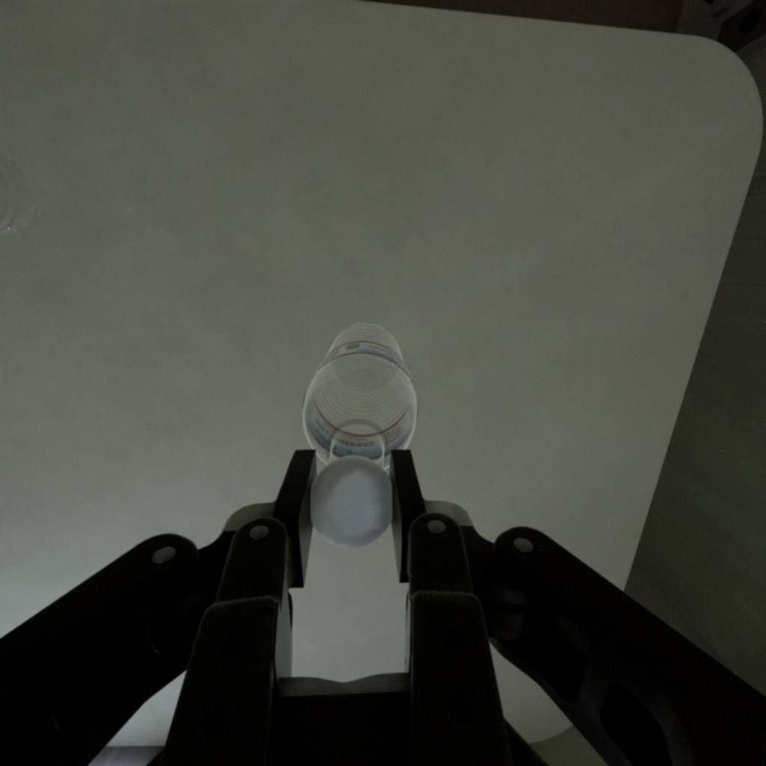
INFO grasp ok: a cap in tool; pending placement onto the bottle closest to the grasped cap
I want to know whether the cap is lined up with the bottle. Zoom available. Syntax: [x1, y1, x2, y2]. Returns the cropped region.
[280, 390, 440, 550]
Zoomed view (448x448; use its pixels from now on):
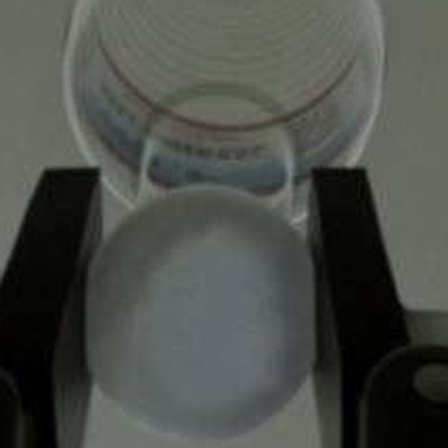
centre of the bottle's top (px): (215, 198)
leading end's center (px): (204, 301)
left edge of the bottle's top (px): (137, 194)
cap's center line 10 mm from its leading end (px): (202, 314)
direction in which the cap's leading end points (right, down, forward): [-0.06, 0.16, 0.99]
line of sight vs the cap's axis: 8.2 degrees
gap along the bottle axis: 25 mm
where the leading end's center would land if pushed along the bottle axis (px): (211, 199)
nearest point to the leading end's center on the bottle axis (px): (209, 300)
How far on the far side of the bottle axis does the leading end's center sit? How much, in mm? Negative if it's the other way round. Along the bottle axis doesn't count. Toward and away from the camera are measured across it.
0
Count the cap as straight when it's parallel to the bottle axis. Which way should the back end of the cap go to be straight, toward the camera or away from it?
Away from the camera, by 26.6°.
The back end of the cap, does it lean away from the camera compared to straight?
No
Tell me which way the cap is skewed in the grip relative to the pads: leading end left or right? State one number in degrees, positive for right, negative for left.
0.7
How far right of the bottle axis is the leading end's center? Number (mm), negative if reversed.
-1
